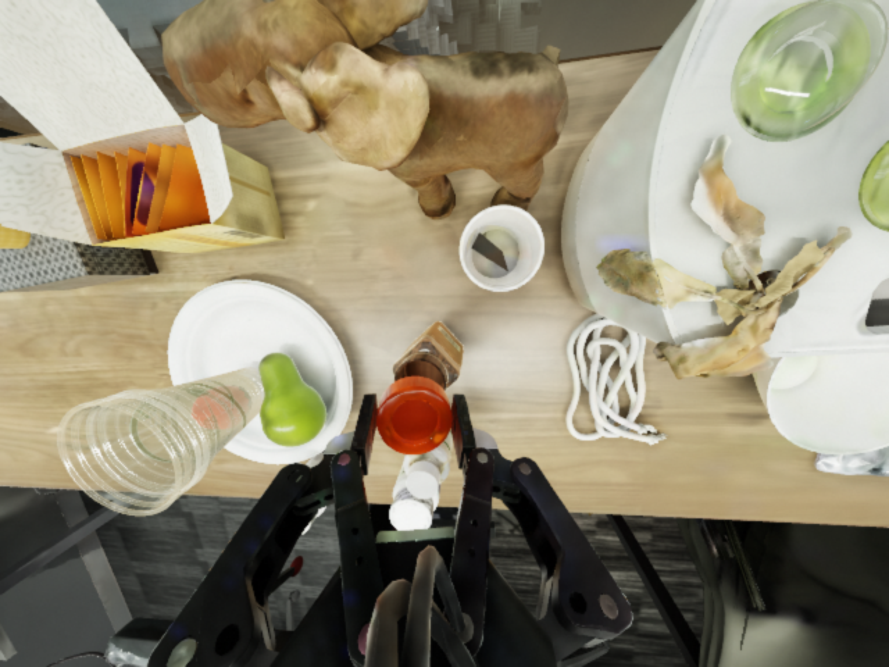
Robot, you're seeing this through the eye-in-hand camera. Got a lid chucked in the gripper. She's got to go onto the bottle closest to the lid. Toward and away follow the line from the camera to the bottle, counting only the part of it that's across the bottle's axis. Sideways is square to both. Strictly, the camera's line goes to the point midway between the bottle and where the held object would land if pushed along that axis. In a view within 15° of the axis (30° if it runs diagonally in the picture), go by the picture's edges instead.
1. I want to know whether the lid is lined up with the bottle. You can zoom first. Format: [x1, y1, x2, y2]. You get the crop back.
[360, 300, 500, 440]
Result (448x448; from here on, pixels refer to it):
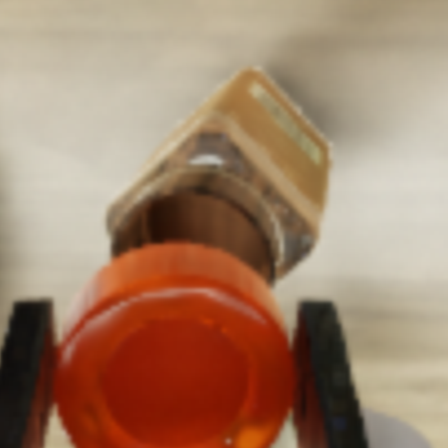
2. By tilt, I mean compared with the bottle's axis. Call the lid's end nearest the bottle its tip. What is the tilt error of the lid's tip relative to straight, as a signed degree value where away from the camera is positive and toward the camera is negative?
+6°
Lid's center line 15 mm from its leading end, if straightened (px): (157, 390)
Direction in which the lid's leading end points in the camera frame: [-0.13, -0.21, 0.97]
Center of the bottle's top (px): (192, 266)
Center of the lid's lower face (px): (175, 348)
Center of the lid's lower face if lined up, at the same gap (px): (168, 315)
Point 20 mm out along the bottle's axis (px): (172, 307)
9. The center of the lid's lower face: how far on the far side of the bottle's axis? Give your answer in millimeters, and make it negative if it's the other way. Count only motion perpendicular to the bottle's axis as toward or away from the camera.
6.0
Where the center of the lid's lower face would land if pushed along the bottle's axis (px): (197, 295)
